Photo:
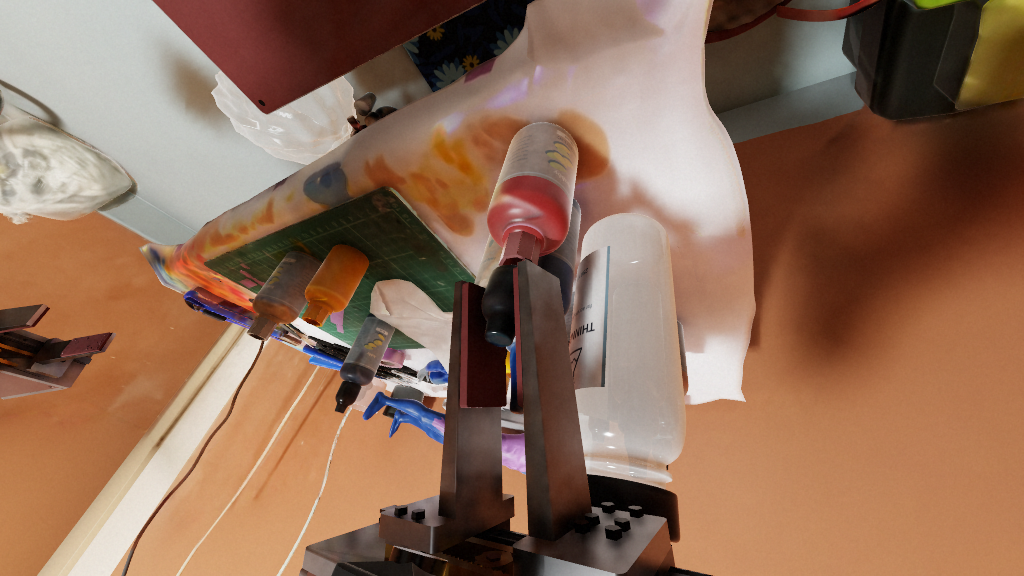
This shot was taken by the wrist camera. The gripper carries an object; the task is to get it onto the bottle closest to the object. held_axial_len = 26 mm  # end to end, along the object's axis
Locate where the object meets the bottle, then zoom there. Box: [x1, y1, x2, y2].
[440, 210, 600, 370]
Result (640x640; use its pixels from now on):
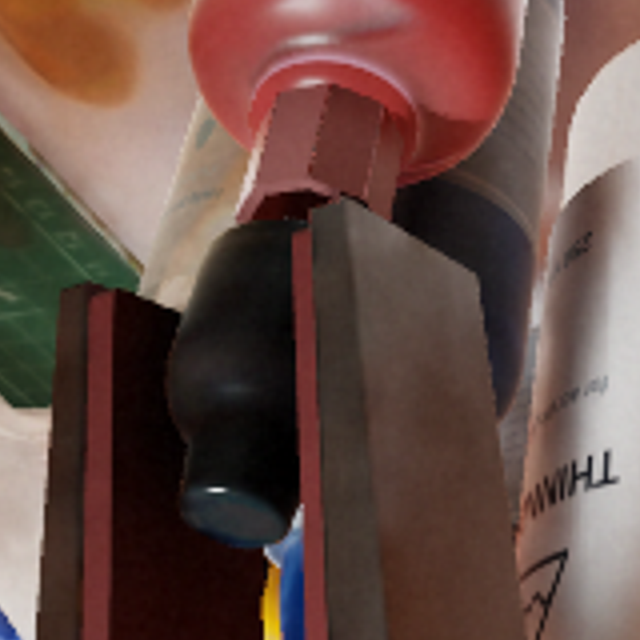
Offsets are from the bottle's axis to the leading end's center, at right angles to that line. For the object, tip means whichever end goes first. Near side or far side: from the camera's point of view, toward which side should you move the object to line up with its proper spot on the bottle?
Near side
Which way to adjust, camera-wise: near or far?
Near.
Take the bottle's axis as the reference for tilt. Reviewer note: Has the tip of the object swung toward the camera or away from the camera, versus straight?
The tip has swung 5° away from the camera.
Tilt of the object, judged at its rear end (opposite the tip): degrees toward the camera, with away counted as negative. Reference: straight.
5°
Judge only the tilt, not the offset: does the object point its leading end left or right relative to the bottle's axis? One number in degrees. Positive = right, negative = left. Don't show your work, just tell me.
1
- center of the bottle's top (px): (309, 228)
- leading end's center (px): (298, 285)
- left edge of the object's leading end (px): (201, 261)
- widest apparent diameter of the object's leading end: 200 px
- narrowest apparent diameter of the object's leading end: 126 px
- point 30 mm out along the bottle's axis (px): (244, 507)
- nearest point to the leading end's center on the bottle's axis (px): (298, 274)
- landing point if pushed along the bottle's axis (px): (309, 239)
